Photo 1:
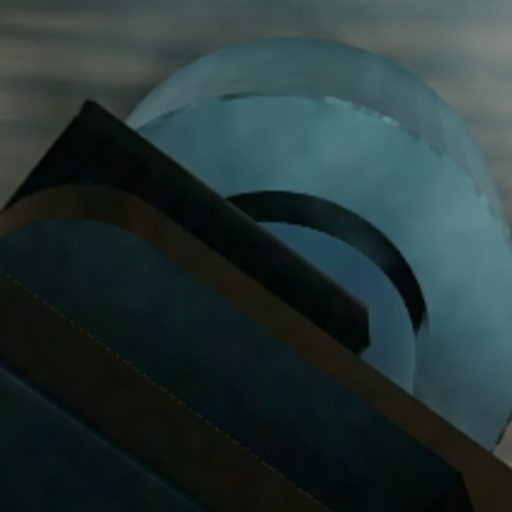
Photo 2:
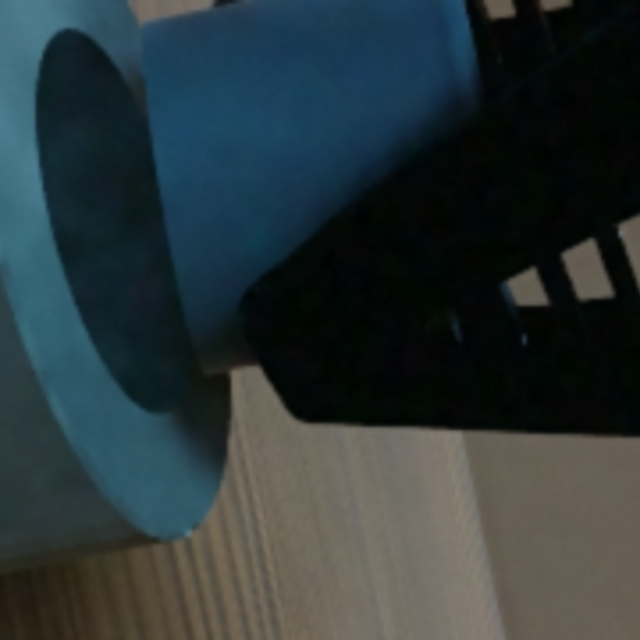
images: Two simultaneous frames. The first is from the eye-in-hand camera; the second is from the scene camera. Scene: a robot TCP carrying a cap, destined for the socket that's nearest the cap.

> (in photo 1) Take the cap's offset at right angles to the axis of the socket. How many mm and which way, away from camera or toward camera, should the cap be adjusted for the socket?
2 mm away from the camera.
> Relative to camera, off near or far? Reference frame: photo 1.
Near
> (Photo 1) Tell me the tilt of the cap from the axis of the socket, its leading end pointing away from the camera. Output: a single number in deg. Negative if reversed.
-12
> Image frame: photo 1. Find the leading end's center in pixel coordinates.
(274, 343)
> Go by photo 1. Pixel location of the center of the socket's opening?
(275, 338)
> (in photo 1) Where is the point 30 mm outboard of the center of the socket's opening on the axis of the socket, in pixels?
(254, 449)
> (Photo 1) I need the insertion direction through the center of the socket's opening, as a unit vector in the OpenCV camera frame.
[0.08, -0.26, 0.96]
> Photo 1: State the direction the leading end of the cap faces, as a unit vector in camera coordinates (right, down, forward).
[0.13, -0.46, 0.88]
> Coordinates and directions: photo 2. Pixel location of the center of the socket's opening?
(121, 222)
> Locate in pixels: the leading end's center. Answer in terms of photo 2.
(177, 200)
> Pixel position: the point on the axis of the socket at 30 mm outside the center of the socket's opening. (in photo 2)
(441, 132)
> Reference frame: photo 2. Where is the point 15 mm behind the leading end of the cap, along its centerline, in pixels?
(343, 168)
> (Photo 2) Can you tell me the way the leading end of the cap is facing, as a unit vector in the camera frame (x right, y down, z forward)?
[-0.96, 0.15, 0.22]
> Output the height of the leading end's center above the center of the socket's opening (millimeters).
6
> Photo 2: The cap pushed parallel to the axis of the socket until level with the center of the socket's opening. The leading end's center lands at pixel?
(114, 218)
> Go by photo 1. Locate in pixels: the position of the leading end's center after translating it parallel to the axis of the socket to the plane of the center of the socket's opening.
(277, 324)
